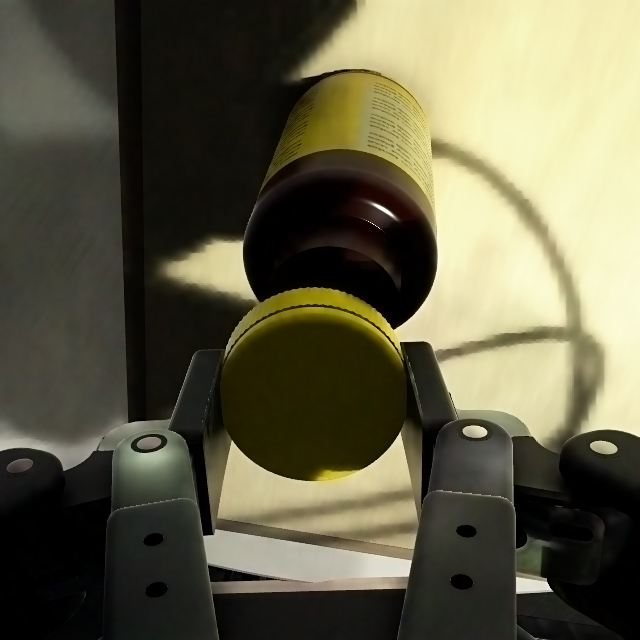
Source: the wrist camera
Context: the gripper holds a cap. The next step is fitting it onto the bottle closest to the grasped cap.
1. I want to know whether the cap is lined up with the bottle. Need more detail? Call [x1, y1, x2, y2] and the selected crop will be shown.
[180, 130, 530, 480]
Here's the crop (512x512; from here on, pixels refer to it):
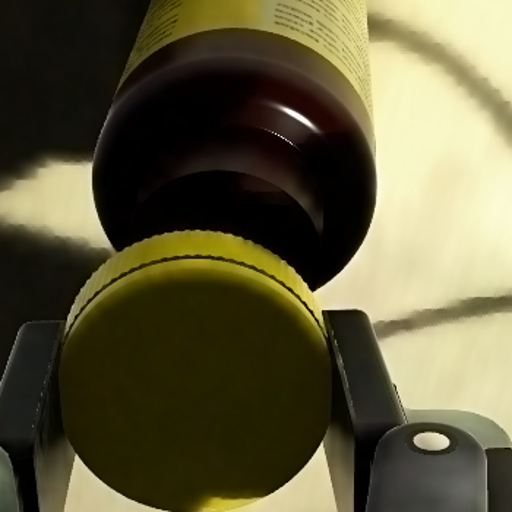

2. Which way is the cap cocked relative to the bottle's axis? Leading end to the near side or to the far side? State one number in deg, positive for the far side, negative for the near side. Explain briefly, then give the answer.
If it were straight, the cap would be seen about 39° from end-on
It's seen about 26° from end-on
Its rear end leans 39 - 26 = 13° to the near side, so its leading end points to the far side
So: +13

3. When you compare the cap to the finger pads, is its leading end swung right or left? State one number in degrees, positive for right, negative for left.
0

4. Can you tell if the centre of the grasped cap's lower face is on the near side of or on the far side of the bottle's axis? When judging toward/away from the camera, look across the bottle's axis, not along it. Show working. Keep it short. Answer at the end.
Leading end at (195, 353), bottle at (222, 257)
Gap along the axis ≈ 17.7 mm
Pushed straight on, it lands at (206, 286)
Its miss has a component of 31.8 px to the far side
Scale that way ≈ 5.06 px/mm
Offset = 31.8 / 5.06 = 6.3 mm
So: Far side

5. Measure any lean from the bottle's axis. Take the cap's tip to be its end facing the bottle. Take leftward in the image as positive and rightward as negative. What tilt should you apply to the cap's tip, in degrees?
-4°

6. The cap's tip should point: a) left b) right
b
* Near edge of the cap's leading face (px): (212, 229)
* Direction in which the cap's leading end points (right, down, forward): [-0.01, -0.38, 0.92]
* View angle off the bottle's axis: 34 degrees
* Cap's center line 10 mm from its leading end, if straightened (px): (188, 396)
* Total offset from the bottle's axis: 6.5 mm
